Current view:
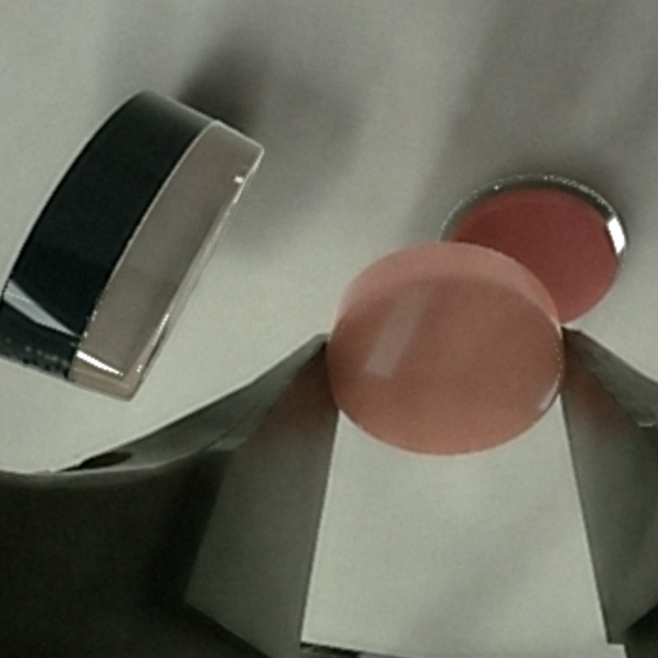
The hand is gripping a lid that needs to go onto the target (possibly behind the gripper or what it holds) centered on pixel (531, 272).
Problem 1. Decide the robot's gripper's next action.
Swing the lid's tail end 3° left and 8° to the far side, pivoting on its leading end. Shift the lid 22.7 mm right. Then push it straight on.
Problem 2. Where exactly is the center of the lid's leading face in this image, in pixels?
[446, 339]
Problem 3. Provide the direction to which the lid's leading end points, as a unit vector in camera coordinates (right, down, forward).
[-0.03, -0.53, 0.85]
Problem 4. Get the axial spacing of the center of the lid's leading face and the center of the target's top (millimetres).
26.1 mm
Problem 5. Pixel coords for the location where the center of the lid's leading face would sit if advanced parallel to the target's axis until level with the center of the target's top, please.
[450, 270]
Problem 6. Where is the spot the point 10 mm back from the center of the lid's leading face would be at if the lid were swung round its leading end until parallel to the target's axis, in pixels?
[444, 370]
